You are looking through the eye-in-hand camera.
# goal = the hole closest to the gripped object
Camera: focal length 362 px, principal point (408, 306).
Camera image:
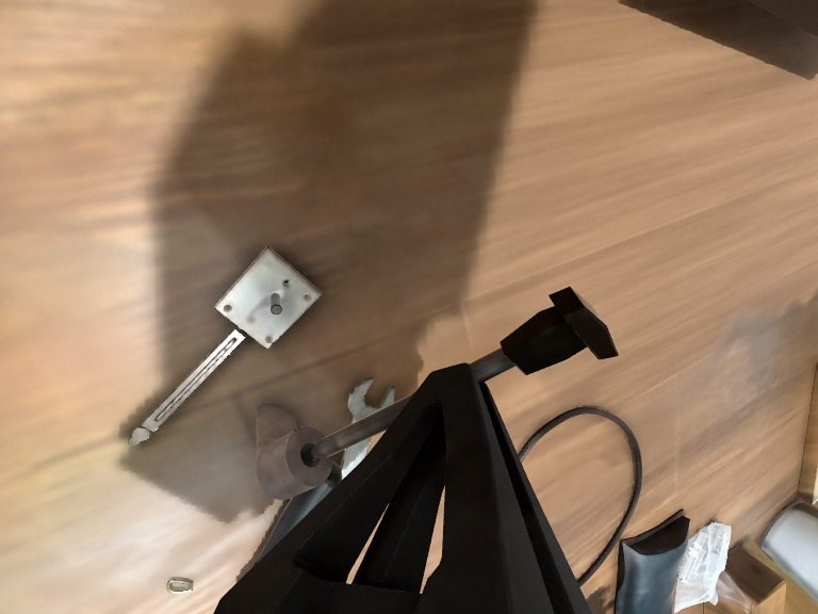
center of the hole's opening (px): (310, 455)
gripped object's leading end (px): (313, 453)
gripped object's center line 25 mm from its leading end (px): (365, 427)
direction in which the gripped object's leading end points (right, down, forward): [-0.80, 0.49, 0.33]
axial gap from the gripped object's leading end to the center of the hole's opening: 2.0 mm
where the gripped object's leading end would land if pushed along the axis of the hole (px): (310, 455)
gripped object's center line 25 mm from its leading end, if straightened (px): (361, 429)

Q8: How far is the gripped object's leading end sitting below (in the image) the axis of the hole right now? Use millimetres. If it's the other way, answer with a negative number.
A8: 0.0

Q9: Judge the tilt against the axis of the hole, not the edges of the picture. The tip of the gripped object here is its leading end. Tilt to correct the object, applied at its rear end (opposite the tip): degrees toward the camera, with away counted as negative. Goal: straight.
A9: 6°
